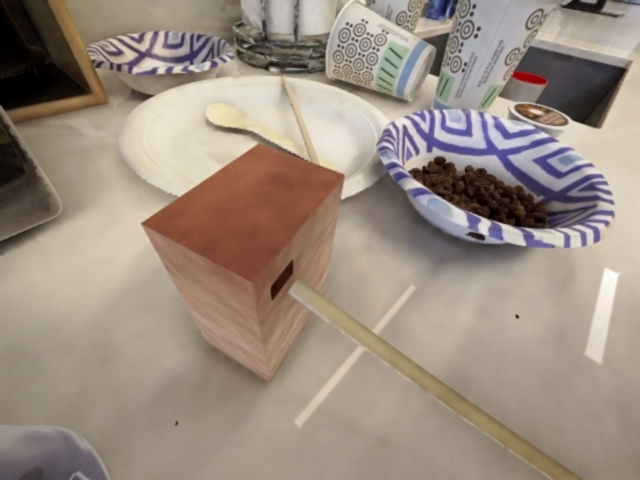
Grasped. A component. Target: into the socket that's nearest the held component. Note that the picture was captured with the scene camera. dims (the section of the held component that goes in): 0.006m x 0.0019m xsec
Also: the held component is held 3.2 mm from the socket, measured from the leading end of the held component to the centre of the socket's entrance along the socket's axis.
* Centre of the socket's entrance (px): [282, 279]
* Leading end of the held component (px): [292, 284]
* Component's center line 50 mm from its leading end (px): [433, 378]
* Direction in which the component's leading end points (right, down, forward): [-0.83, -0.56, -0.04]
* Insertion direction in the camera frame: [-0.88, -0.39, 0.26]
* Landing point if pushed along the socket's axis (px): [283, 279]

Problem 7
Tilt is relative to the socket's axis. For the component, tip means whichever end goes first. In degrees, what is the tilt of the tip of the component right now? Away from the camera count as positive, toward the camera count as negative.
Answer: -19°

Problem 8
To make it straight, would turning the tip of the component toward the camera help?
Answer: No

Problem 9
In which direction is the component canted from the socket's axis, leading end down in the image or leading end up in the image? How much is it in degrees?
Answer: Up, 7°

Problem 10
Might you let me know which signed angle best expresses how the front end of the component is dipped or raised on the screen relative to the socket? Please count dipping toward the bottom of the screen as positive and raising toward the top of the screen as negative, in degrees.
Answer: -7°

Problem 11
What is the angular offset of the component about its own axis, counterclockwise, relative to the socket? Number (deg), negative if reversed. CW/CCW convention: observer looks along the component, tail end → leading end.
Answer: 6

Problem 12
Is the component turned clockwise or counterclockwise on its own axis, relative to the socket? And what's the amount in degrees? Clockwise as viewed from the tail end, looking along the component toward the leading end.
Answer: Counterclockwise, 6°

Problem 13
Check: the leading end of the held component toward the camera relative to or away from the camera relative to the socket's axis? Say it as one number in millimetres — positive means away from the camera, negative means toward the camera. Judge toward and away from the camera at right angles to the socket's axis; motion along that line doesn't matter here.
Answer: 0.6
